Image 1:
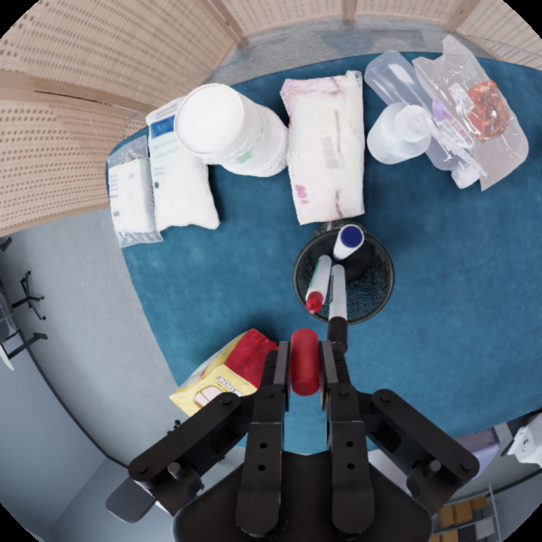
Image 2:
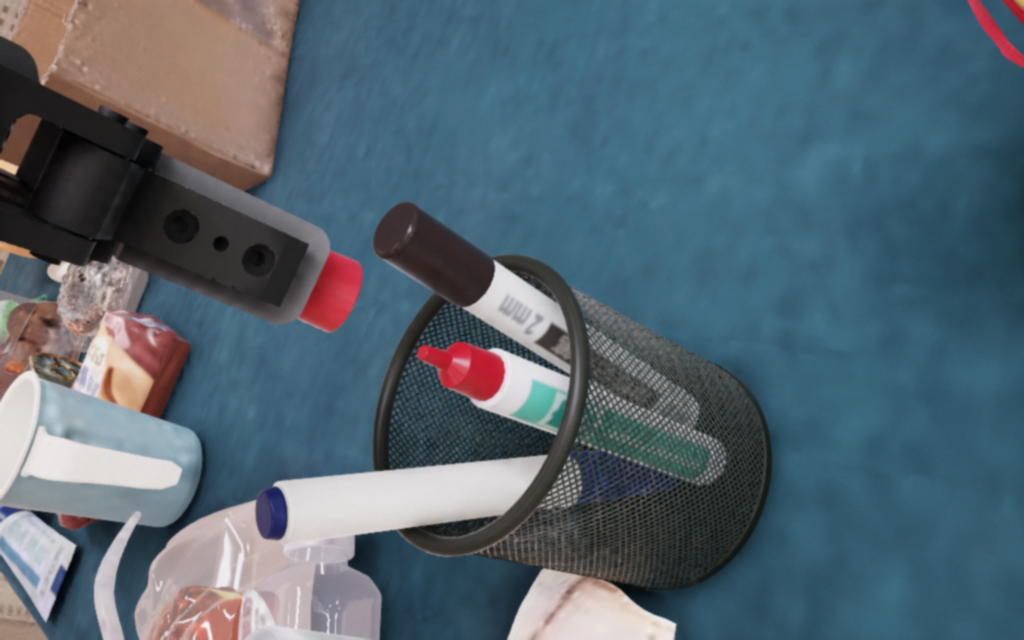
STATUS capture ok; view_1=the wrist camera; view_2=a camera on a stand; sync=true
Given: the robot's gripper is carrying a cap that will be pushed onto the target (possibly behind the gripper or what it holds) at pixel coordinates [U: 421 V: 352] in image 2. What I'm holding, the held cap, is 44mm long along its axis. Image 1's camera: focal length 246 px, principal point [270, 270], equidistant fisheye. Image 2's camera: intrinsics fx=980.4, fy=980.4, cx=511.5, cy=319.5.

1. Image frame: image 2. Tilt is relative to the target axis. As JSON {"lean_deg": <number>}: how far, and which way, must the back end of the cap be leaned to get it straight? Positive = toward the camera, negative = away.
{"lean_deg": 8}

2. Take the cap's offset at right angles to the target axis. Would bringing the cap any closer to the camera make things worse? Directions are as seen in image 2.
Yes

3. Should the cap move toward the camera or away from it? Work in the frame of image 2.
away

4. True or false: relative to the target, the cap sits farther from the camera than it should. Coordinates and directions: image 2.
False

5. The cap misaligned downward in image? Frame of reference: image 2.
No
